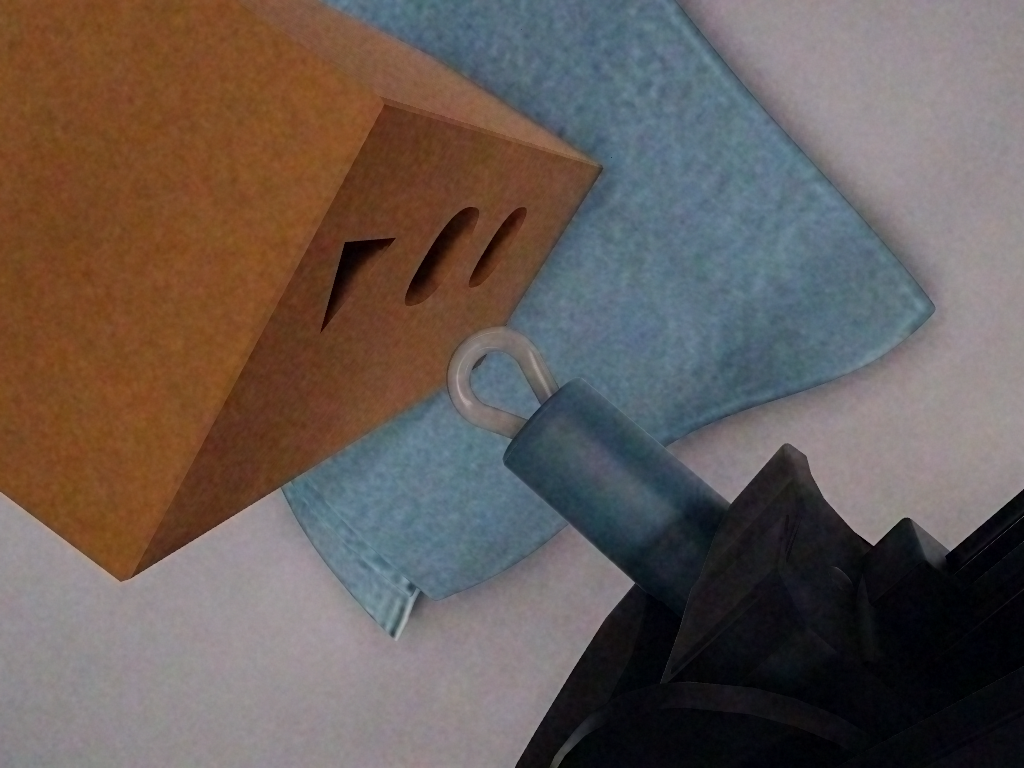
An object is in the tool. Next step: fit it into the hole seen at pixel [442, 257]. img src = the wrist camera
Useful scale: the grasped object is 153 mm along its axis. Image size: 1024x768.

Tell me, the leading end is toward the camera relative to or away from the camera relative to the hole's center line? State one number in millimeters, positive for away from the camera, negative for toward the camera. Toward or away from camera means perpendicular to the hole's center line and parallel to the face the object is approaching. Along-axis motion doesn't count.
-13.1

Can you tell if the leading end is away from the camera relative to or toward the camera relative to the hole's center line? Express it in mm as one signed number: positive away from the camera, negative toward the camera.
-13.1

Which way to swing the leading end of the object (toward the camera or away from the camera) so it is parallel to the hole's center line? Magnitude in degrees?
0°

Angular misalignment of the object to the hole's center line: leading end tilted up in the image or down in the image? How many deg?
6° up

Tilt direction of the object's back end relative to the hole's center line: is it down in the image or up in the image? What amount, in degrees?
6° down
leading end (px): (457, 345)
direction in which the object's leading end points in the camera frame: [-0.75, -0.65, 0.09]
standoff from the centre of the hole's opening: 10.7 mm
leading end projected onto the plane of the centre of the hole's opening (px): (385, 296)
